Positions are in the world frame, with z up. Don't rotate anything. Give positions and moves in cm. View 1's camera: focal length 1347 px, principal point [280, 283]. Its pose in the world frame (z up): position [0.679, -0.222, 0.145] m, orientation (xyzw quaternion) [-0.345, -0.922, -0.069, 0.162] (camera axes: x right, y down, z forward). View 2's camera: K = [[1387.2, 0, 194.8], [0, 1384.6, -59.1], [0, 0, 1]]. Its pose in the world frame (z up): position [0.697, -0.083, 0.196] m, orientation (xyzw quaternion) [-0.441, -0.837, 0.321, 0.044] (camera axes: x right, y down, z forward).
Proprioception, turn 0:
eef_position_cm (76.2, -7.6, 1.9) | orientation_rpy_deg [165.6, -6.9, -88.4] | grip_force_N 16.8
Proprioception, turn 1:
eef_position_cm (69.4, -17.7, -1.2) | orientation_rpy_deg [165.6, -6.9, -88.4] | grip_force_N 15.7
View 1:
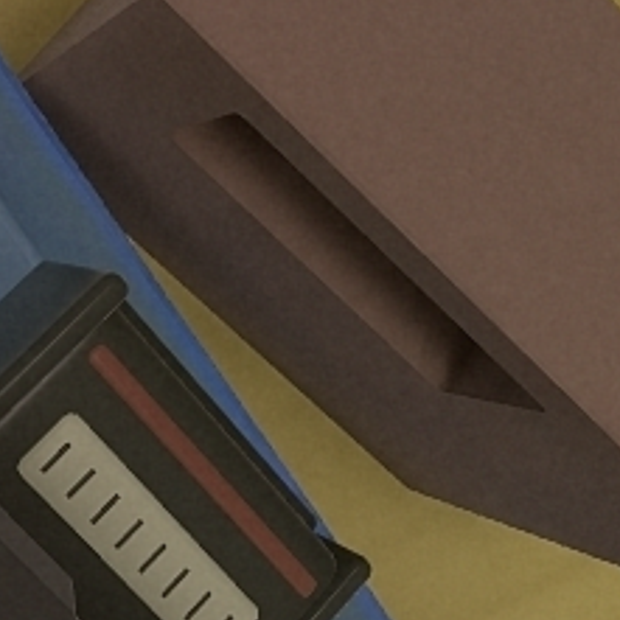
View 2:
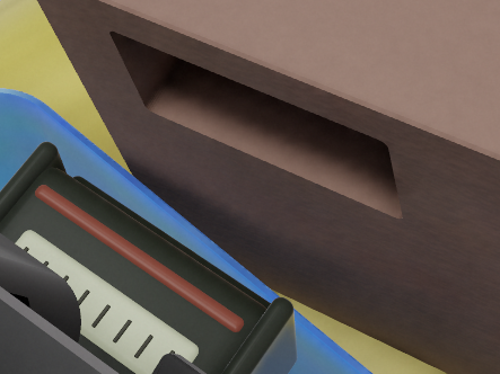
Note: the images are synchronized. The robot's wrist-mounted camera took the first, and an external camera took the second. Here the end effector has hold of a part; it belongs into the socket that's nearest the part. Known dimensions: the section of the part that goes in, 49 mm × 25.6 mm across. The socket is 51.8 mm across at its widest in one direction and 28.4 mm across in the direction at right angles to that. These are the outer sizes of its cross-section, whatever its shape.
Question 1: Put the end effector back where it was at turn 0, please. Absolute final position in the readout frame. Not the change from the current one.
(76.2, -7.6, 1.9)
